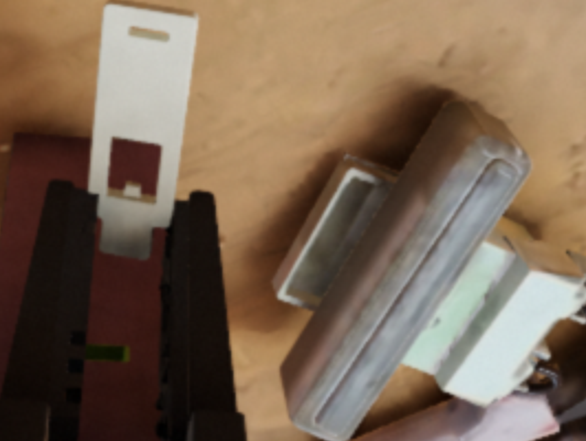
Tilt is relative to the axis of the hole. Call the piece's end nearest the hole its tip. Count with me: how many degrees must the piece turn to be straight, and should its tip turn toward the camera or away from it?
8 degrees, away from the camera.

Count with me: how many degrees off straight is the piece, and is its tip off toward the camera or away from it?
8 degrees, toward the camera.

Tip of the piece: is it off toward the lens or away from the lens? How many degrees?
Toward the lens, 8°

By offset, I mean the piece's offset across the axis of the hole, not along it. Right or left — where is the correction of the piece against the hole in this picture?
Left

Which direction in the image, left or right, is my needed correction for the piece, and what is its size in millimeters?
Left, 4.2 mm

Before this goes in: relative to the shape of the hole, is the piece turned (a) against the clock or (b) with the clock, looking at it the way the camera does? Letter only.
b

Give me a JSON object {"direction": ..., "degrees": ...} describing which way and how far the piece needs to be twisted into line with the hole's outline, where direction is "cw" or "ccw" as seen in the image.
{"direction": "ccw", "degrees": 11}

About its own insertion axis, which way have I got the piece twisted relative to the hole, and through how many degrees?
Clockwise, through 11 degrees.

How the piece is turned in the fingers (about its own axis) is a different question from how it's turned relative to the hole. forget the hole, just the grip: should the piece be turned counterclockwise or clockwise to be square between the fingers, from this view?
counterclockwise

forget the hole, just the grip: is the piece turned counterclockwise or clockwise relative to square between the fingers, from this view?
clockwise
